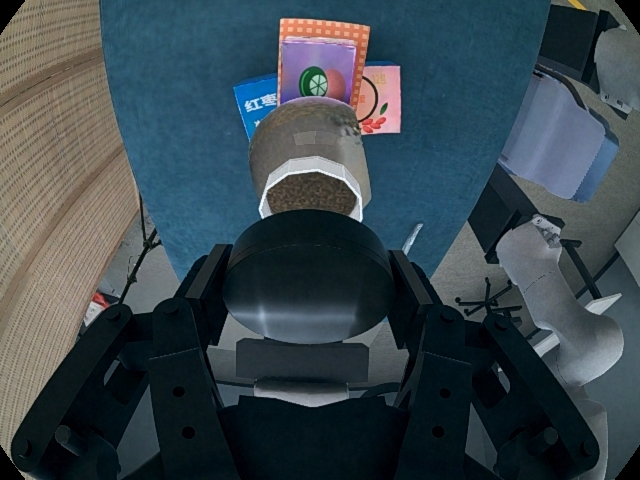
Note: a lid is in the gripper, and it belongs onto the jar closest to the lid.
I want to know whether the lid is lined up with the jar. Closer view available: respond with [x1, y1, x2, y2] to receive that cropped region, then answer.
[160, 50, 490, 380]
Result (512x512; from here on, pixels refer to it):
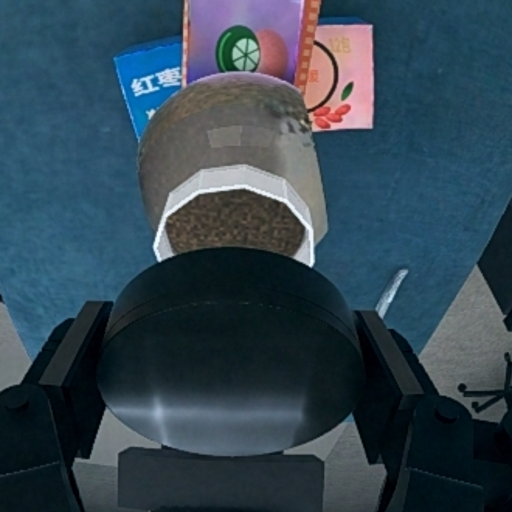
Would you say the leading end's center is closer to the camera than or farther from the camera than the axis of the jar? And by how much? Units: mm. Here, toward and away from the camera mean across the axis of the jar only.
8 mm closer
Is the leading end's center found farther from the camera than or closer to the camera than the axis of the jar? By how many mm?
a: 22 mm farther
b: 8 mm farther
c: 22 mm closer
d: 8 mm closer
d
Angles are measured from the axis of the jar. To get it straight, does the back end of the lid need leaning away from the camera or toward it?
Away from the camera
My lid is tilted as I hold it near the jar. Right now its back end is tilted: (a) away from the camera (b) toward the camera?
b
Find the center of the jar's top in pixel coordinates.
(234, 255)
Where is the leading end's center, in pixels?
(231, 346)
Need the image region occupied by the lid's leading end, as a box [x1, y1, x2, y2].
[109, 246, 352, 410]
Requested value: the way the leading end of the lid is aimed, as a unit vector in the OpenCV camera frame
[-0.02, -0.67, 0.74]
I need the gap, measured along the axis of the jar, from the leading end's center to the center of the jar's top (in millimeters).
46
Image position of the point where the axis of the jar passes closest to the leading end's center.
(231, 363)
